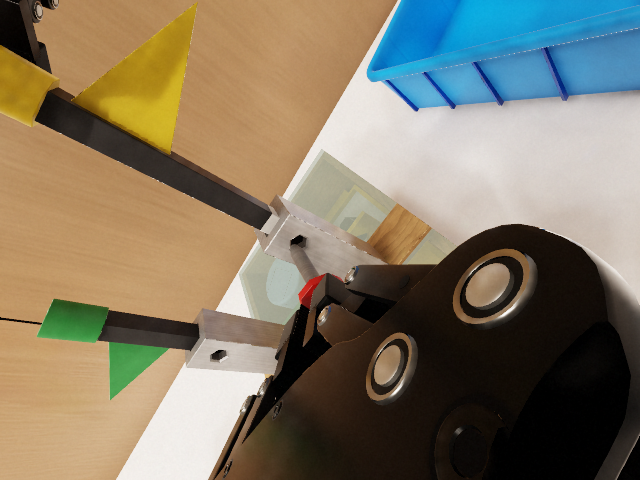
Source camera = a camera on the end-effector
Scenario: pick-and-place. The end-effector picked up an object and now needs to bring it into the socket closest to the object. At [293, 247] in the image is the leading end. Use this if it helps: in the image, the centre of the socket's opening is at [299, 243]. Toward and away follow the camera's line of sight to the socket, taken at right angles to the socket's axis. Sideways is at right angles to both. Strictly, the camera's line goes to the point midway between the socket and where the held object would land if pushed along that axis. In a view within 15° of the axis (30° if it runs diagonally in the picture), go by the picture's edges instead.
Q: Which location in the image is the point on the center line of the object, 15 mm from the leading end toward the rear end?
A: [307, 269]

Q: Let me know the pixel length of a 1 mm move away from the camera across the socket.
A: 1.8

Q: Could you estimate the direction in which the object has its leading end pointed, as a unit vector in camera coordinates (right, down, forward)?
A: [-0.41, -0.56, 0.72]

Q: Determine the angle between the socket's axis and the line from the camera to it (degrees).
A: 38.7

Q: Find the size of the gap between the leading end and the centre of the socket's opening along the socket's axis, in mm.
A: 1.9

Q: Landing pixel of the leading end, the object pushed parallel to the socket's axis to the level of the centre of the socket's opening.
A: [292, 244]

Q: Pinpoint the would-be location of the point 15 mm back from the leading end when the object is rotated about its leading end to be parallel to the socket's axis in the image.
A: [306, 268]

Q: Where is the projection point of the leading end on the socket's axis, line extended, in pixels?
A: [300, 246]

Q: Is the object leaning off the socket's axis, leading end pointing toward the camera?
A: Yes

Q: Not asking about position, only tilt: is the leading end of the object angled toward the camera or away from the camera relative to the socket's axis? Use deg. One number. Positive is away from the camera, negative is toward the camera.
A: -3.5

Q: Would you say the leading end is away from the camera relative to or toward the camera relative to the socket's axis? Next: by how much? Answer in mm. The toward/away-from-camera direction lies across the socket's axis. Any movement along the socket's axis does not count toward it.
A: 1.6 mm toward
